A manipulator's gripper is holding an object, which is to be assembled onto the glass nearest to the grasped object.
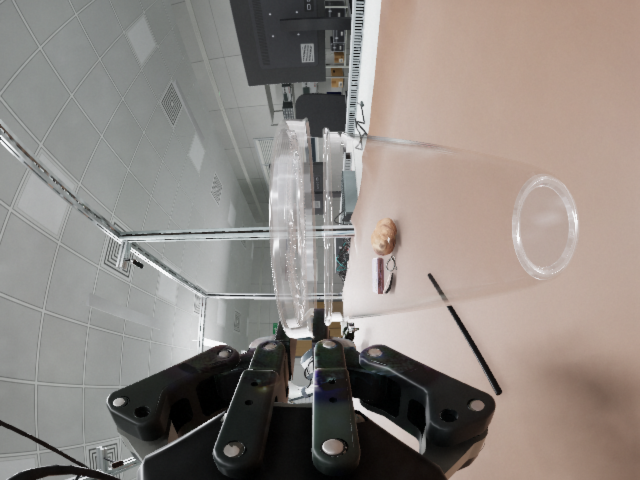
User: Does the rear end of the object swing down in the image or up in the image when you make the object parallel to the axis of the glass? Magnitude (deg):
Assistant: up, 1°

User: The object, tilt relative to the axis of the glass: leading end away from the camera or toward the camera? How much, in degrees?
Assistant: 0°

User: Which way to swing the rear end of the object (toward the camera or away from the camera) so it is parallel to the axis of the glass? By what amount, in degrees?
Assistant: 0°

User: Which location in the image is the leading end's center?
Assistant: [312, 227]

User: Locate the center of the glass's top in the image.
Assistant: [323, 227]

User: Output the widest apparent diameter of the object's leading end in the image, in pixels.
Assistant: 222 px

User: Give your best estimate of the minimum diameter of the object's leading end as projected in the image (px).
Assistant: 10 px

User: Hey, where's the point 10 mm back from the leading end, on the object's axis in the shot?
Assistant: [291, 228]

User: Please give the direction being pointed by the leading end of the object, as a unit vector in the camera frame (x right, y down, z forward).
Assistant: [1.00, -0.04, -0.02]

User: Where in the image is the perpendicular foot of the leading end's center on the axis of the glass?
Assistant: [313, 227]

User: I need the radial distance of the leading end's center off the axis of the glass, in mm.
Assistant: 11.2 mm
